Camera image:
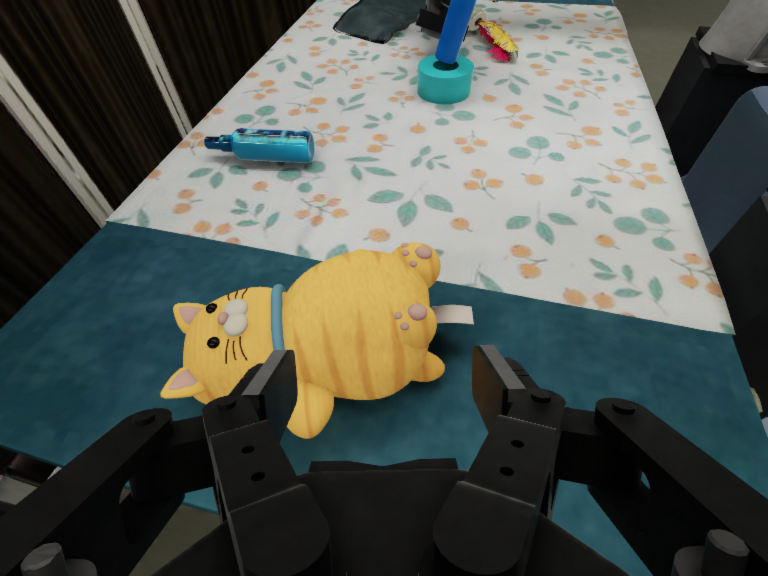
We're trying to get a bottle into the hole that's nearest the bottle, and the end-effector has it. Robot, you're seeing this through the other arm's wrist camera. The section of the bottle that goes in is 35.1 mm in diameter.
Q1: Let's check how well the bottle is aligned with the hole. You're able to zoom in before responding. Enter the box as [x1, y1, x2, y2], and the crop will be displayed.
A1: [400, 0, 520, 120]
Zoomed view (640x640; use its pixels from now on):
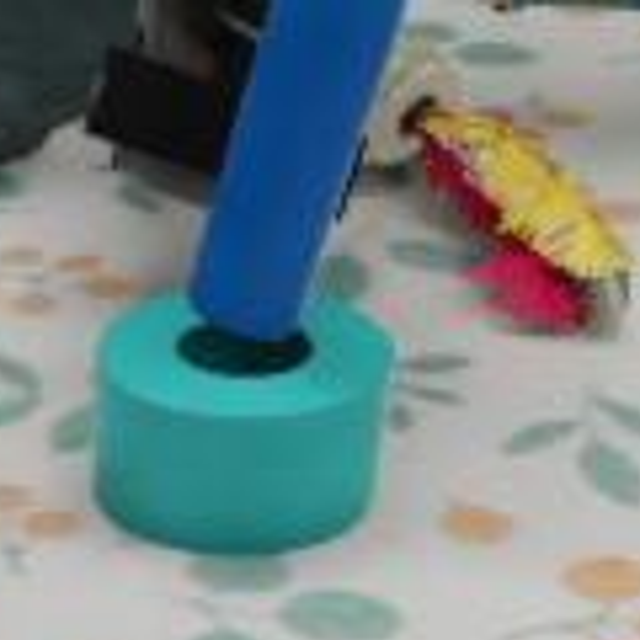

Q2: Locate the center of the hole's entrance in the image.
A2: [244, 347]

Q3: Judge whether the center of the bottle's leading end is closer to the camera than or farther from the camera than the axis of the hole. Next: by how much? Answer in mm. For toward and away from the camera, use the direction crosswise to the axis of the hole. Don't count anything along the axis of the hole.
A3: Unclear from this view: somewhere between 2.0 mm closer and 14.0 mm farther. I'd look again from closer, or from another side.

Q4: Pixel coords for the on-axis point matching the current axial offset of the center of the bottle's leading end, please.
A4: [246, 322]

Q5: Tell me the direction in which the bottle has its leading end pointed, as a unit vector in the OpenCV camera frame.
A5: [-0.23, 0.67, 0.71]

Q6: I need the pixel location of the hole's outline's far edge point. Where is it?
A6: [247, 318]

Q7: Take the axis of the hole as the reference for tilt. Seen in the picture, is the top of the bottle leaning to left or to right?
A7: right

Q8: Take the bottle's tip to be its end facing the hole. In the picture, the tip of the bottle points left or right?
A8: left

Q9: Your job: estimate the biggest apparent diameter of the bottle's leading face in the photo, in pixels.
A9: 111

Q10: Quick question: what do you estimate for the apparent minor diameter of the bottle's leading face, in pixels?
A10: 33

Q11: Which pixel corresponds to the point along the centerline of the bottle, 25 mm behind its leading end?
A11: [268, 225]

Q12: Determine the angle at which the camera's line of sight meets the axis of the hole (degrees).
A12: 68

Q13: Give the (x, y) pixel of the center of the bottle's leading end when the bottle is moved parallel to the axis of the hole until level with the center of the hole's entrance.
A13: [236, 343]

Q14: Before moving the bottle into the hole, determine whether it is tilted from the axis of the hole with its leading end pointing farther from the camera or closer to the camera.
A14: closer

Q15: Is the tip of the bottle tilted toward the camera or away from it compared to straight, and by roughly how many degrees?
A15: Toward the camera, 7°

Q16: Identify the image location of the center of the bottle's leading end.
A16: [238, 318]
